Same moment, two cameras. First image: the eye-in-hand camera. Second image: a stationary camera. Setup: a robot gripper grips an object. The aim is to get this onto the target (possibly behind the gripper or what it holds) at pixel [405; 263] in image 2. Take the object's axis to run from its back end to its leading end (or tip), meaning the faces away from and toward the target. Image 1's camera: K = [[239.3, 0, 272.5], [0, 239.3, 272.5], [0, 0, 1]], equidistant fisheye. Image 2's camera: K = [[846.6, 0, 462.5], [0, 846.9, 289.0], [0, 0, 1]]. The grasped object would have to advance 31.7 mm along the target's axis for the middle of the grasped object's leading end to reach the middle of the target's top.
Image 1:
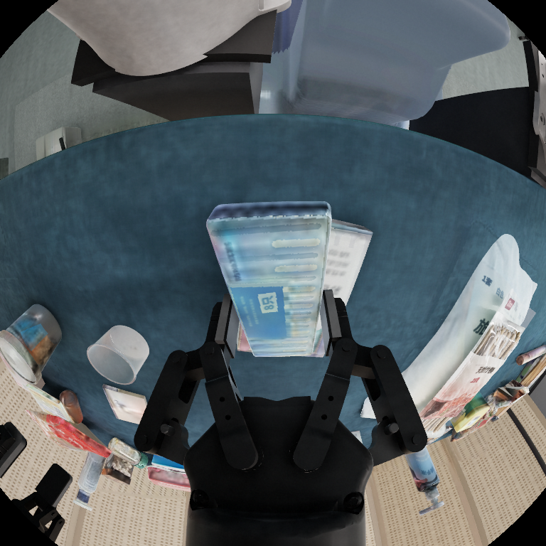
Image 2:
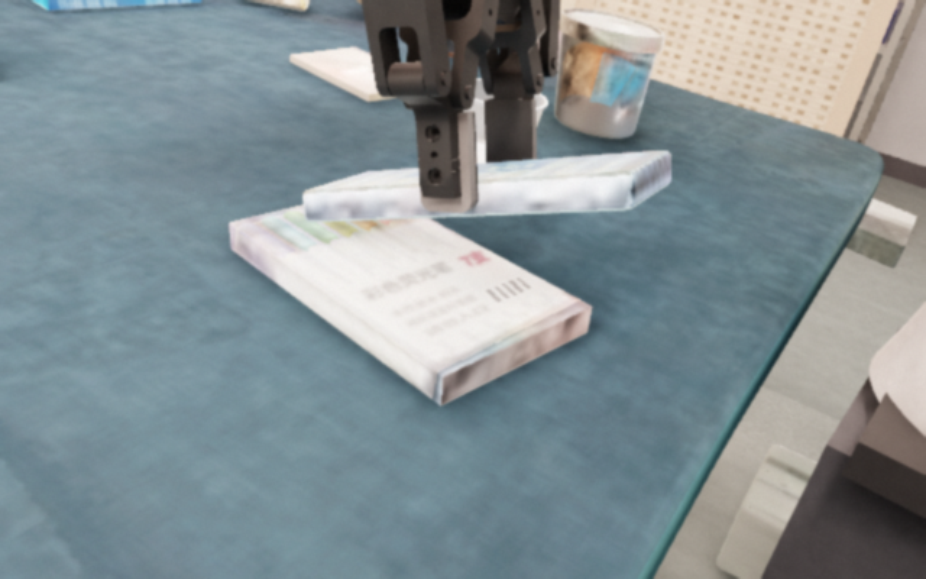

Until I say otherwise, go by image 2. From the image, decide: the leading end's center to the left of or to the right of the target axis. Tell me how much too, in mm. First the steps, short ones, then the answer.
Leading end at (481, 204), target at (405, 263)
Gap along the axis ≈ 31.7 mm
Pushed straight on, it lands at (468, 270)
Its miss has a component of 62.8 px to the right
Scale that way ≈ 2.29 px/mm
Offset = 62.8 / 2.29 = 27.4 mm
Final answer: right, 27.4 mm
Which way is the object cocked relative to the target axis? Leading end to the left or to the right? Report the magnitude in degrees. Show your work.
Leading end at (481, 204)
10 mm back along its center line: (478, 180)
If it were straight, that would be at (486, 182)
The difference has a component of 7.4 px to the left
At about 2.4 px/mm, that's 7.4 / 2.4 = 3.1 mm
Its back end leans asin(3.1 / 10) = 18° that way, so its leading end points to the right
Final answer: right, 18°
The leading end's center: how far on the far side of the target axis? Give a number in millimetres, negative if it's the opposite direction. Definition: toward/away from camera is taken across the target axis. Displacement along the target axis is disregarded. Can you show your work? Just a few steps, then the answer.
Image 2: leading end at (481, 204), target at (405, 263)
Image 1: leading end at (279, 296), target at (297, 298)
Let g be the gap along the axis, d the offset away from image 2's camera, and s the offset to the right in image 2
s ≈ 27.4 mm
In image 2 it looks 30.0 mm out along the axis: 0.89 g + 0.46 d - 0.02 s = 30.0
In image 1 it looks -11.1 mm across the axis (right is positive): -0.97 d - 0.23 s = -11.1
Solving: g = 31.8 mm, d = 4.9 mm
Final answer: +4.9
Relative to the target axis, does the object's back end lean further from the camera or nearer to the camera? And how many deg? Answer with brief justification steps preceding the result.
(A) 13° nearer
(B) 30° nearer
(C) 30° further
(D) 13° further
Leading end at (481, 204)
10 mm back along its center line: (478, 180)
If it were straight, that would be at (486, 182)
The difference has a component of 1.9 px further from the camera
At about 0.87 px/mm, that's 1.9 / 0.87 = 2.2 mm
Its back end leans asin(2.2 / 10) = 13° that way, so its leading end points nearer to the camera
Final answer: D
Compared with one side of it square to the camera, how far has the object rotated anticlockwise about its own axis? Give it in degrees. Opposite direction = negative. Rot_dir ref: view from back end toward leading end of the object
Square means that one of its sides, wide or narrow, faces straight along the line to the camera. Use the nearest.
-27
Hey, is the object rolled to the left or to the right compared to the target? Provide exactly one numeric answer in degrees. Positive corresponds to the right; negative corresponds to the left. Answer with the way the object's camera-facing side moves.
+15
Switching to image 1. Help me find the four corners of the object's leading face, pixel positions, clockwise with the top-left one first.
(213, 203), (330, 196), (312, 342), (254, 344)
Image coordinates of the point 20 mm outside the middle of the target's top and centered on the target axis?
(300, 312)
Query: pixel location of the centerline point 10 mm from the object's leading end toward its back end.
(280, 309)
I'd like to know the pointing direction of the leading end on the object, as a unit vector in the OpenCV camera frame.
[0.00, -0.74, 0.67]
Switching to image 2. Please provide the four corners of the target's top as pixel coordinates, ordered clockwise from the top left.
(219, 221), (379, 186), (593, 306), (443, 377)
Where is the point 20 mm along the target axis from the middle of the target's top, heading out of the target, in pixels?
(412, 221)
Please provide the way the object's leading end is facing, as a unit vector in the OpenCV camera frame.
[0.13, 0.96, 0.25]
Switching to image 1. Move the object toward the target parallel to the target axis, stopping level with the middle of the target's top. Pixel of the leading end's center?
(276, 275)
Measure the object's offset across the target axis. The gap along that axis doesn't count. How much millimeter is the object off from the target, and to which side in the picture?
12.6 mm to the left
